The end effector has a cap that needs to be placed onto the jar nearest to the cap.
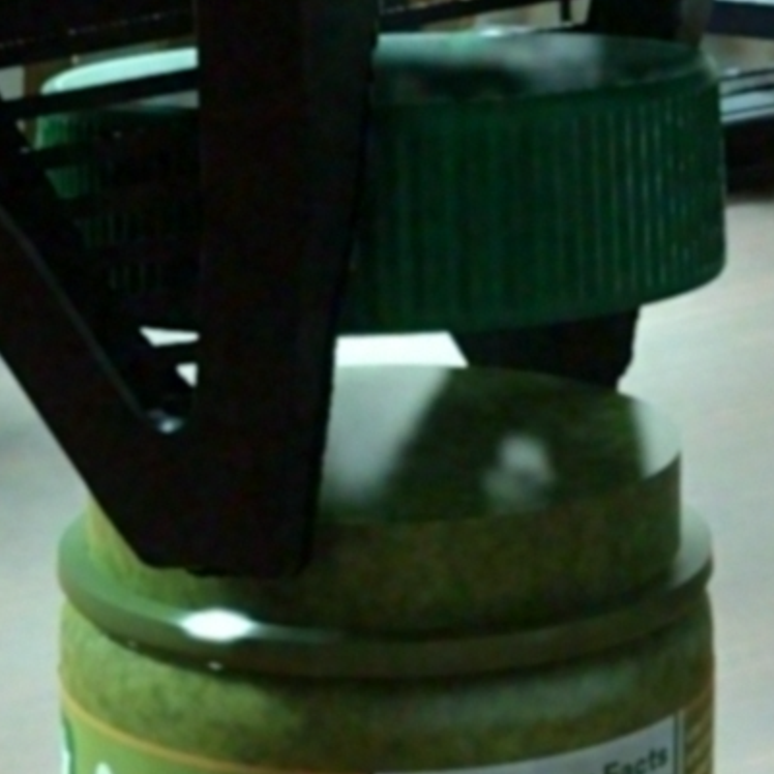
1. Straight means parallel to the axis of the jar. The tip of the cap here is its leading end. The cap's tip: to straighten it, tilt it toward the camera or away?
Away, by 2°.
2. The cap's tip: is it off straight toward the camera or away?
Toward, by 2°.
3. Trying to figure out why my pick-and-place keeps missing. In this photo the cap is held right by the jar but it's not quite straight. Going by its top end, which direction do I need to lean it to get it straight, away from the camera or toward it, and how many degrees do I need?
Toward the camera, 2°
